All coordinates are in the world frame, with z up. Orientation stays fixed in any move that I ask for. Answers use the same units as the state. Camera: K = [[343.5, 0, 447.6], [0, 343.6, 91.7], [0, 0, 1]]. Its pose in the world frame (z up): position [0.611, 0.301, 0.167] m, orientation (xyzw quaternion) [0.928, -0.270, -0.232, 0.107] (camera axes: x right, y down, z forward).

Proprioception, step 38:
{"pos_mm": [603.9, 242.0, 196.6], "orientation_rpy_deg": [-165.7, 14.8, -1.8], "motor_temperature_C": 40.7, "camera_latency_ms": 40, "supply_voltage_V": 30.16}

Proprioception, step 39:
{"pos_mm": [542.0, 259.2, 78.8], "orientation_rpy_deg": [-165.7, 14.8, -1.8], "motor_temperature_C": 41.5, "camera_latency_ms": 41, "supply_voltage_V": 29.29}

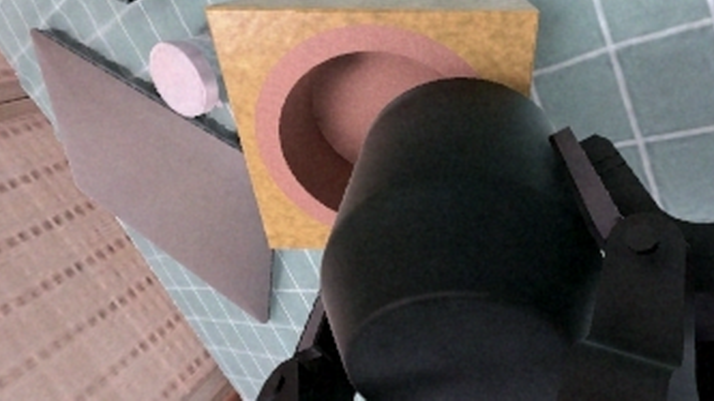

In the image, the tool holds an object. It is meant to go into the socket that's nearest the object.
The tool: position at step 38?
[603.9, 242.0, 196.6]
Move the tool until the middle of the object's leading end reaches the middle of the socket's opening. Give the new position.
[521.0, 283.2, 85.1]
